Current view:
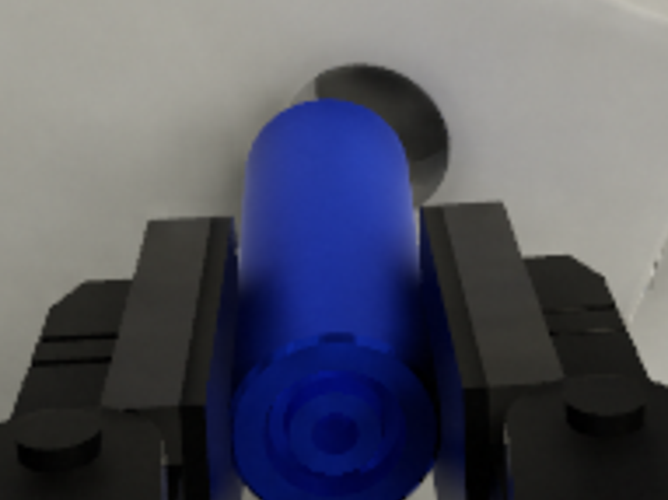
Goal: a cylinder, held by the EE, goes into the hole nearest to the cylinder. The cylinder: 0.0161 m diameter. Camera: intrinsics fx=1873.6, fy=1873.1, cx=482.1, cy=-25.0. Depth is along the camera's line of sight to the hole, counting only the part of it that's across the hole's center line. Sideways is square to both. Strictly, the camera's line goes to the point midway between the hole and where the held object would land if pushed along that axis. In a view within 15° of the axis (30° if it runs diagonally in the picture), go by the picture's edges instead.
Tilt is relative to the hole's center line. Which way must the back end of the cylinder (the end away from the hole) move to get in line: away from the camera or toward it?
Away from the camera

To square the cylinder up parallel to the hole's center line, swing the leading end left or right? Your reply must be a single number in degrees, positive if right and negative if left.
11

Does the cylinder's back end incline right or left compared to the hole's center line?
right

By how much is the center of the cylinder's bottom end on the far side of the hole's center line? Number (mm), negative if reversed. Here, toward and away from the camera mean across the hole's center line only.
3.4

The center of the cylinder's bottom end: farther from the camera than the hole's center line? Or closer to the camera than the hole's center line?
farther
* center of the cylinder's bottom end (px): [326, 173]
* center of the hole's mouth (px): [365, 143]
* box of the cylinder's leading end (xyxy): [244, 97, 407, 247]
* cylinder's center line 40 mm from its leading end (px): [333, 372]
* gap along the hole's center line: 3.0 mm
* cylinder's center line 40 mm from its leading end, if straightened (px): [211, 387]
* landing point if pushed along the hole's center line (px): [333, 160]
